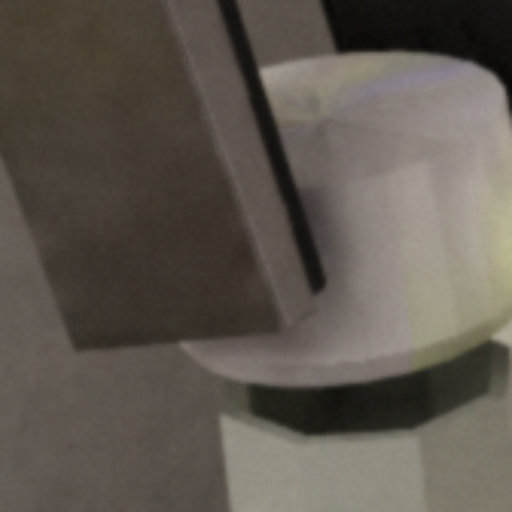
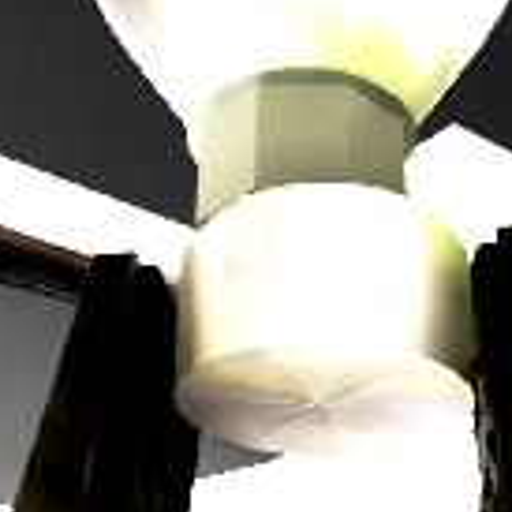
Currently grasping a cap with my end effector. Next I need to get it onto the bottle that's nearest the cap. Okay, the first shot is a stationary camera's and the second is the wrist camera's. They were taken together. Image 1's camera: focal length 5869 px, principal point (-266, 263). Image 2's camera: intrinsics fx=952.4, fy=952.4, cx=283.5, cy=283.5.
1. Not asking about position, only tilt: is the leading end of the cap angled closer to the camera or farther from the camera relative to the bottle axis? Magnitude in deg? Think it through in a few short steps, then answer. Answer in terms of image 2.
Leading end at (325, 256)
10 mm back along its center line: (324, 345)
If it were straight, that would be at (326, 347)
The difference has a component of 1.9 px closer to the camera
At about 4.04 px/mm, that's 1.9 / 4.04 = 0.5 mm
Its rear end leans asin(0.5 / 10) = 3° that way, so its leading end points farther from the camera
Answer: farther, 3°

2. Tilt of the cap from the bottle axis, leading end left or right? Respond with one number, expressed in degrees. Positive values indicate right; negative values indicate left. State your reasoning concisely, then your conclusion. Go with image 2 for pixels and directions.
Leading end at (325, 256)
10 mm back along its center line: (324, 345)
If it were straight, that would be at (326, 347)
The difference has a component of 2.1 px left
At about 10.33 px/mm, that's 2.1 / 10.33 = 0.2 mm
Its rear end leans asin(0.2 / 10) = 1° that way, so its leading end points right
Answer: 1

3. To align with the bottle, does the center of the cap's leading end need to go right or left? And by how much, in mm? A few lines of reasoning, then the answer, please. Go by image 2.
Leading end at (325, 256), bottle at (302, 243)
Gap along the axis ≈ 3.4 mm
Pushed straight on, it lands at (324, 227)
Its miss has a component of 22.1 px right
Scale that way ≈ 9.52 px/mm
Offset = 22.1 / 9.52 = 2.3 mm
Answer: left, 2.3 mm

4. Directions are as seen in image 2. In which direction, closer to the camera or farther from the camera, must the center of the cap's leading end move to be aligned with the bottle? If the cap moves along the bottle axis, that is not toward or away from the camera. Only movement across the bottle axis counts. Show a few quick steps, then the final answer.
Image 2: leading end at (325, 256), bottle at (302, 243)
Image 1: leading end at (353, 316), bottle at (365, 378)
Let g be the gap along the axis, d the offset away from image 2's camera, and s the offset to the right in image 2
s ≈ 2.3 mm
In image 2 it looks 1.3 mm out along the axis: 0.87 g + 0.49 d - 0.01 s = 1.3
In image 1 it looks 4.8 mm out along the axis: 0.91 g - 0.31 d + 0.26 s = 4.8
Solving: g = 3.5 mm, d = -3.4 mm
Answer: farther

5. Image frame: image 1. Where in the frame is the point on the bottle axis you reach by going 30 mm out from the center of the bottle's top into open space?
(327, 12)

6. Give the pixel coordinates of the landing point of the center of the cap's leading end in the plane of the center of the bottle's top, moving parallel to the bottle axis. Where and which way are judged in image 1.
(357, 357)

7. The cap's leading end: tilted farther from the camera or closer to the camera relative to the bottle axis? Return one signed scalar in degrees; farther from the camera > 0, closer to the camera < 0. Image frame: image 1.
-1

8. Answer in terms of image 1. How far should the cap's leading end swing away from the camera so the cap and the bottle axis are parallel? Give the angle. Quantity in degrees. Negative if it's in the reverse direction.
1

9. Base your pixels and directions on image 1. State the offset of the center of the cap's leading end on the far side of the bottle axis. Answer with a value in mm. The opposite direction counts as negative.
4.1

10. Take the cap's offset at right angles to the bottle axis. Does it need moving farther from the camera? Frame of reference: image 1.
No.

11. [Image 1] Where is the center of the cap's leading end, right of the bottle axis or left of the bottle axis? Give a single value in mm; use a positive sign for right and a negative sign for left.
-0.4
